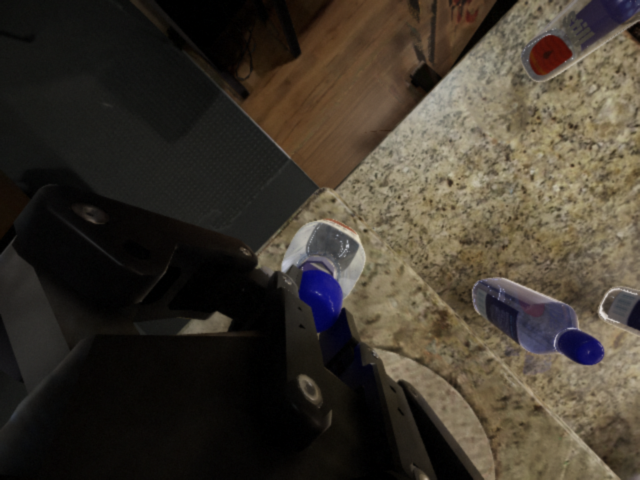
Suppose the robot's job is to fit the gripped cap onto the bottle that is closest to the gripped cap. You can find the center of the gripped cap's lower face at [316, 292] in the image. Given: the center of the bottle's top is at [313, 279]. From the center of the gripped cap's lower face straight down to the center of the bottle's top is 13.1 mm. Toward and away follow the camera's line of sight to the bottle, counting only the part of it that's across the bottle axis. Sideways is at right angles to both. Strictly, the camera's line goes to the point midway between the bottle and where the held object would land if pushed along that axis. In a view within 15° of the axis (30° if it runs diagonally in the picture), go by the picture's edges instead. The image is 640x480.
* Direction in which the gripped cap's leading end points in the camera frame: [0.21, -0.35, 0.91]
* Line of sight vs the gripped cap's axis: 35°
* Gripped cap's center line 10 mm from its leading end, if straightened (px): [314, 297]
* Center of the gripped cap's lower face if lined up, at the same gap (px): [310, 285]
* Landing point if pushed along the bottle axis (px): [319, 285]
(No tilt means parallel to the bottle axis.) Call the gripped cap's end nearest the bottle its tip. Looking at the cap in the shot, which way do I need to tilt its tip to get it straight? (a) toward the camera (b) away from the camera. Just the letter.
b
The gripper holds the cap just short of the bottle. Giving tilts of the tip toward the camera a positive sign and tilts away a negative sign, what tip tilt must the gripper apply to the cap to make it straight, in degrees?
-16°
